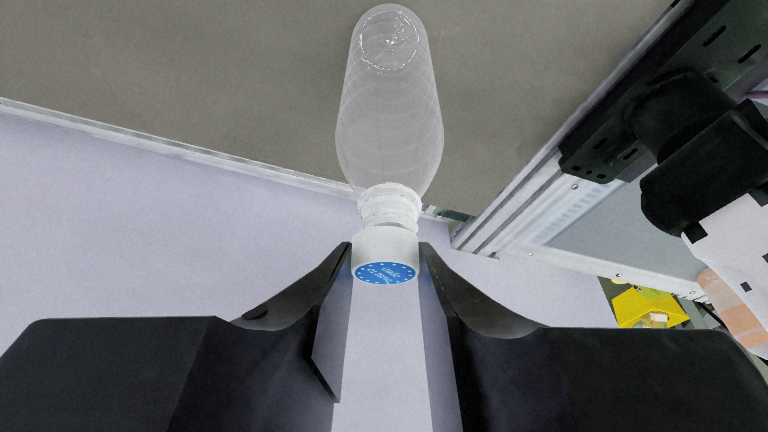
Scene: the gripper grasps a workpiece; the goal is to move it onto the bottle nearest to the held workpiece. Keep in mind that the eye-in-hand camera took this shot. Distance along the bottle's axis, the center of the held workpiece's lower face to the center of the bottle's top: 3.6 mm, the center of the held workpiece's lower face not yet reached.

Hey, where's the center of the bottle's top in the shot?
(389, 239)
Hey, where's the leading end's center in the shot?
(385, 242)
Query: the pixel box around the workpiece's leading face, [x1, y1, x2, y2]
[351, 225, 418, 255]
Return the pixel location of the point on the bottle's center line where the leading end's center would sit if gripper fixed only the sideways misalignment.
(389, 245)
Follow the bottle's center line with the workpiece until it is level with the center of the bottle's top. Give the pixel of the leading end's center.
(385, 235)
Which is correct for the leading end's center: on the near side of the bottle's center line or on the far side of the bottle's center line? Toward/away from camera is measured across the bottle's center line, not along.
near side
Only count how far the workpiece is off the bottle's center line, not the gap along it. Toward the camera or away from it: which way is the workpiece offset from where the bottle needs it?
Toward
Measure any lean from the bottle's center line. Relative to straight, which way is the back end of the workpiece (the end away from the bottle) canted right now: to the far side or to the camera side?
Far side
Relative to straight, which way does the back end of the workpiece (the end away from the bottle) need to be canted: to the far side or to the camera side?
Camera side
